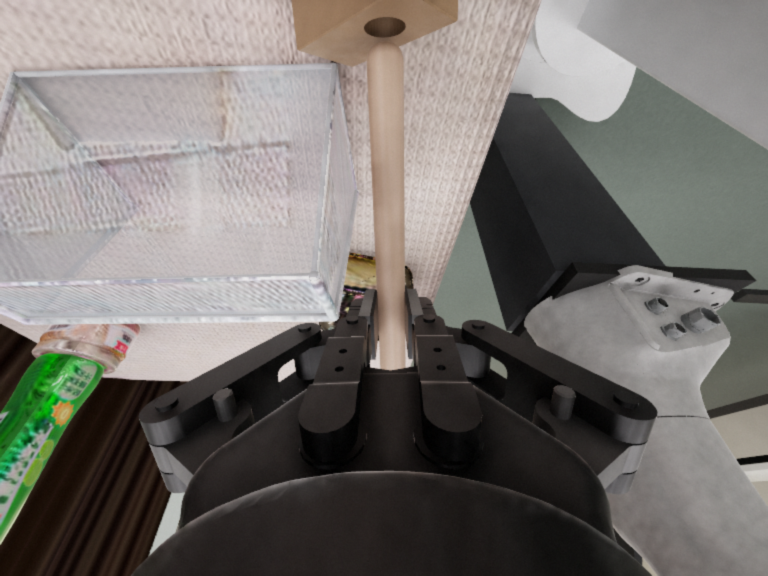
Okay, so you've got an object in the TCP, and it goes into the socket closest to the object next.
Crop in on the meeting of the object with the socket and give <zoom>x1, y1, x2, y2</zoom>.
<zoom>280, 0, 500, 220</zoom>
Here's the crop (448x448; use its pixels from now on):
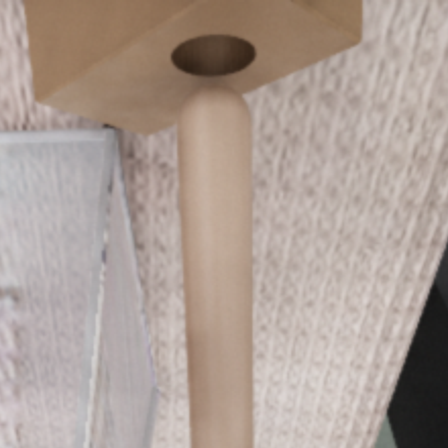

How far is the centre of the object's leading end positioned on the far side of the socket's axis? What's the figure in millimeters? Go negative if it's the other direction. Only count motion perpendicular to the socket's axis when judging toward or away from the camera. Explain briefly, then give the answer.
Leading end at (212, 92), socket at (213, 56)
Gap along the axis ≈ 4.8 mm
Pushed straight in, it lands at (212, 62)
Its miss has a component of 5.3 px further from the camera
Scale that way ≈ 2.48 px/mm
Offset = 5.3 / 2.48 = 2.1 mm
Answer: +2.1

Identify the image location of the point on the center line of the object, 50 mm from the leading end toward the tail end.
(220, 359)

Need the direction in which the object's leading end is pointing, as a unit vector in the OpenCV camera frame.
[-0.03, -0.94, -0.33]

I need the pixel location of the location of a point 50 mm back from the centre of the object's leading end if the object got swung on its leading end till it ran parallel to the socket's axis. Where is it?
(220, 359)

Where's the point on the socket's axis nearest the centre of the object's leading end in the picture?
(214, 87)
